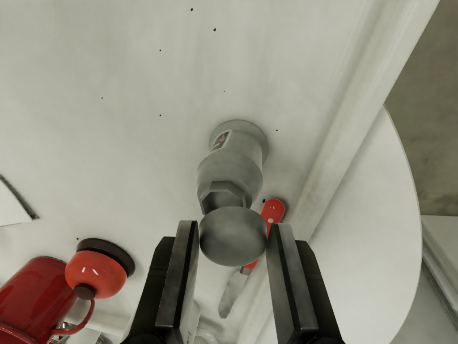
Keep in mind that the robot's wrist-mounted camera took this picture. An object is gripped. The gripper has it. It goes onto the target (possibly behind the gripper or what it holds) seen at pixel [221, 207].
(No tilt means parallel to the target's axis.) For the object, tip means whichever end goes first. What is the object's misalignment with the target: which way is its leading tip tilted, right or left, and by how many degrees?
Left, 10 degrees
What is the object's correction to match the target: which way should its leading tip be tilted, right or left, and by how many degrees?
Right, 10 degrees
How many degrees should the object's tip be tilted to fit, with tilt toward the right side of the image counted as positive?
10°
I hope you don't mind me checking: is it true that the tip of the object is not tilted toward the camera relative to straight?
No
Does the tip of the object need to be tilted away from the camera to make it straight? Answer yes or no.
yes
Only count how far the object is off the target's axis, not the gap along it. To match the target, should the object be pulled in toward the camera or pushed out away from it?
Pushed out
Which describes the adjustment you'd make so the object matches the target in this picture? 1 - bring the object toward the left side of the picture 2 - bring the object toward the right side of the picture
1
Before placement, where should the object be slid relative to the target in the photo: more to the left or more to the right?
It should be slid more to the left.
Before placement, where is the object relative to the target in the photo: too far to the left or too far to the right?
It's too far to the right.
